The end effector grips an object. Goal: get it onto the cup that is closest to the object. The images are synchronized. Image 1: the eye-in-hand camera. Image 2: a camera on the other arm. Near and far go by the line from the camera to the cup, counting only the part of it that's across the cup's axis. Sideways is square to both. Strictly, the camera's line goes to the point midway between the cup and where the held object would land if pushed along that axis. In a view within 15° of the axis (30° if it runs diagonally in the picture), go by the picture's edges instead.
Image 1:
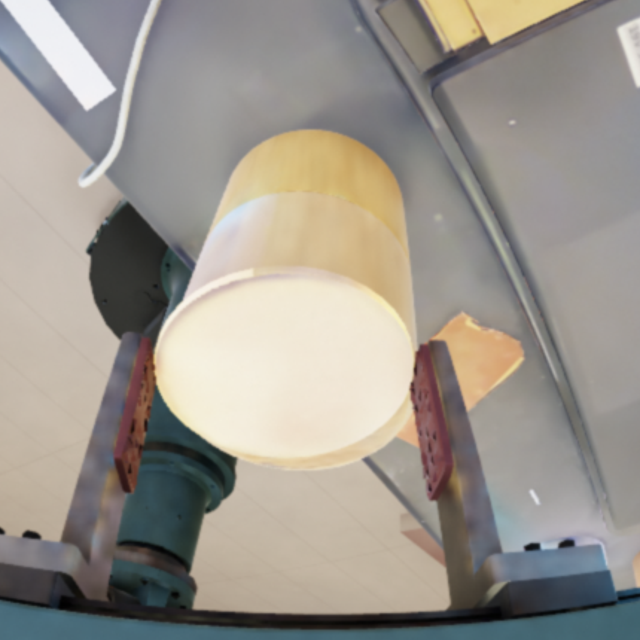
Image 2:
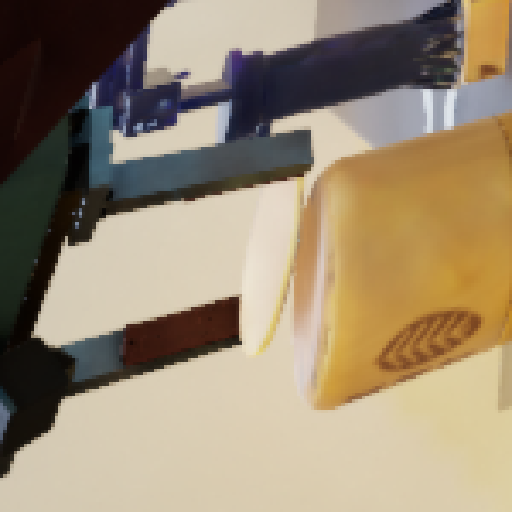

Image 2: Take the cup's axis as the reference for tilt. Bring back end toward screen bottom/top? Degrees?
Toward screen bottom, 5°
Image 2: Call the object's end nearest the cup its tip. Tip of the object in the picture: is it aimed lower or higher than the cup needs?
lower
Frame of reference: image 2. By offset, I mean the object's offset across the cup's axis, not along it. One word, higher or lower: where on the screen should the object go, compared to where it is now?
lower
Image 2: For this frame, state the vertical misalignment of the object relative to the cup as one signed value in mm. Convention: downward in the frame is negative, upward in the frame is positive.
+18.9 mm
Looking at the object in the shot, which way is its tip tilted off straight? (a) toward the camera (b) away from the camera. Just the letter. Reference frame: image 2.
b
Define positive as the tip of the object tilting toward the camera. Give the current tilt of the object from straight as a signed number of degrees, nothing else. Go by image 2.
-4
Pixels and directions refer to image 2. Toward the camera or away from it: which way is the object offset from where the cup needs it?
Away
